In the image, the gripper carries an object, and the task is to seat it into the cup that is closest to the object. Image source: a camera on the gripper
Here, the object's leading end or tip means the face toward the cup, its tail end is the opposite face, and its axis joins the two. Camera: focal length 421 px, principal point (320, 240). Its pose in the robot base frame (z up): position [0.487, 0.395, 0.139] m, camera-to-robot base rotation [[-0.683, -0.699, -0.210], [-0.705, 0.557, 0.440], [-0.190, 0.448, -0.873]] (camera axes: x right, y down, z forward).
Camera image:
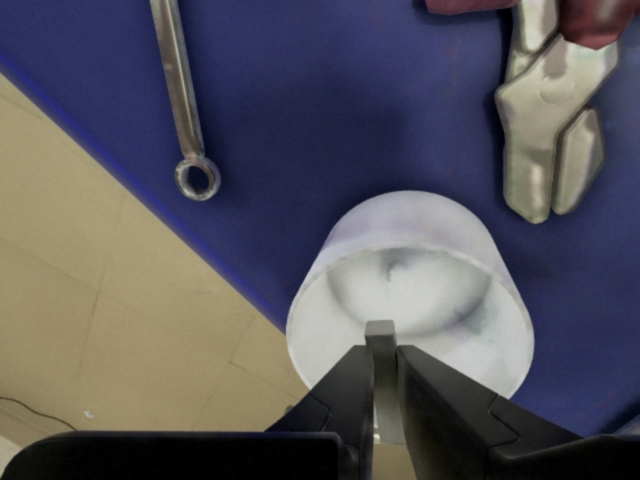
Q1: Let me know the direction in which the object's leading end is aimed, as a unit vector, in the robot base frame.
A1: [-0.08, 0.08, -0.99]
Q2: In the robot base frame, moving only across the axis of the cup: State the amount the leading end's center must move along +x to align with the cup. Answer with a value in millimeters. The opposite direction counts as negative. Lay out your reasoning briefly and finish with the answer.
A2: Move right ≈ 3.6 mm, along [-0.67, -0.75, 0.00]
Move to the far side ≈ -1.0 mm, along [-0.75, 0.67, 0.00]
x: 3.6 × -0.67 + -1.0 × -0.75 = -1.7 mm
Answer: -1.7
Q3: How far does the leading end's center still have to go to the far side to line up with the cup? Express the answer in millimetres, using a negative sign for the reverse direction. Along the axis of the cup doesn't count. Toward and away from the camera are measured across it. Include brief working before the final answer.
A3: Leading end at (387, 374), cup at (401, 349)
Gap along the axis ≈ 8.8 mm
Pushed straight in, it lands at (388, 351)
Its miss has a component of 2.9 px to the far side
Scale that way ≈ 2.77 px/mm
Offset = 2.9 / 2.77 = 1.0 mm
Answer: -1.0
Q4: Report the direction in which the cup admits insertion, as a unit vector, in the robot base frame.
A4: [0.00, 0.00, -1.00]
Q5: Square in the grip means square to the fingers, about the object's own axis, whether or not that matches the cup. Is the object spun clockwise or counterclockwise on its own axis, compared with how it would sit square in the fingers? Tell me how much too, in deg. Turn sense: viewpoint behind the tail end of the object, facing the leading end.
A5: counterclockwise, 8 deg
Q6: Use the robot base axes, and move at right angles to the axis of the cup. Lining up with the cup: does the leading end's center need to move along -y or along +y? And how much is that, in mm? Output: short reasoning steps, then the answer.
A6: Move right ≈ 3.6 mm, along [-0.67, -0.75, 0.00]
Move to the far side ≈ -1.0 mm, along [-0.75, 0.67, 0.00]
y: 3.6 × -0.75 + -1.0 × 0.67 = -3.4 mm
Answer: -y, 3.4 mm
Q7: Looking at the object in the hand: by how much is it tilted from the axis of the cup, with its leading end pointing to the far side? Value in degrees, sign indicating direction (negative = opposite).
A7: 6
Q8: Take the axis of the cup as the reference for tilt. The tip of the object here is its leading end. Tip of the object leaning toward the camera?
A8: No
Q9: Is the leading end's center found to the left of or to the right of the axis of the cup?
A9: left
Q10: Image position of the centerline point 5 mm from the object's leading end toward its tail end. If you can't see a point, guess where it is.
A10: (386, 386)
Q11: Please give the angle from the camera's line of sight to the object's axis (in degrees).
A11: 38 deg
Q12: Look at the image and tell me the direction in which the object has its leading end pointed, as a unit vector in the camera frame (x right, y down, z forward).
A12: [0.19, -0.35, 0.92]
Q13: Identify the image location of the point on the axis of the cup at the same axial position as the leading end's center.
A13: (401, 372)
